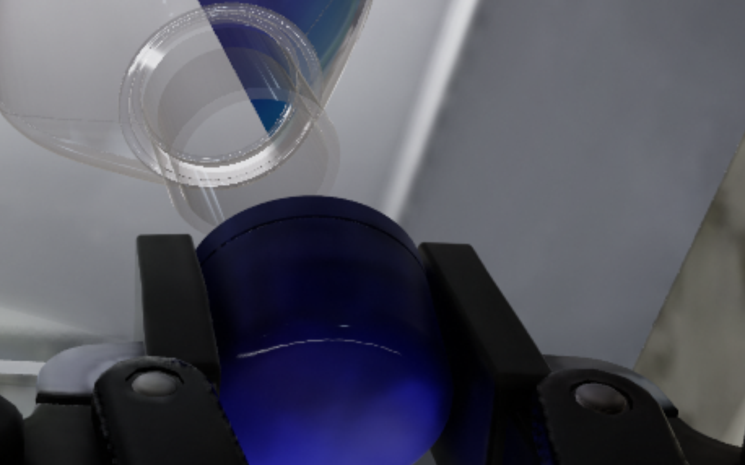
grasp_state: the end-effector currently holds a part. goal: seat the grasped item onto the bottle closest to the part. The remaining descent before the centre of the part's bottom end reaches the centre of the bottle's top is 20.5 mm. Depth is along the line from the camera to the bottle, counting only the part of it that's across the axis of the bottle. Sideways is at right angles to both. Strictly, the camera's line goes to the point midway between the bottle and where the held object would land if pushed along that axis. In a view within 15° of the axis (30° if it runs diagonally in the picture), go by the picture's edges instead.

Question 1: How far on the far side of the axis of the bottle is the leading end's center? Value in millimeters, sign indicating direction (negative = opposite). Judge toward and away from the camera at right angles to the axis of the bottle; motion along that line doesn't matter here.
6.4
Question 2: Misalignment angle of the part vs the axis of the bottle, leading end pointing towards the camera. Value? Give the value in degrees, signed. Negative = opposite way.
3
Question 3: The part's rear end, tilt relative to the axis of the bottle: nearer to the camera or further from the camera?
further
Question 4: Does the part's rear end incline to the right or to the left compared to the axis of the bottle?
left
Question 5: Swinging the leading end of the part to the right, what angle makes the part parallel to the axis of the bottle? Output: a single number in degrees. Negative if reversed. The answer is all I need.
-11
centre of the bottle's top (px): x=253, y=167
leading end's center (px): x=302, y=287
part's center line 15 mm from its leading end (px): x=316, y=375
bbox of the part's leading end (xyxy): [181, 193, 423, 372]
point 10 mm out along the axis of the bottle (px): x=271, y=204
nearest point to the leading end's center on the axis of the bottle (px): x=292, y=248
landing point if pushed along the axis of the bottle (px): x=262, y=204
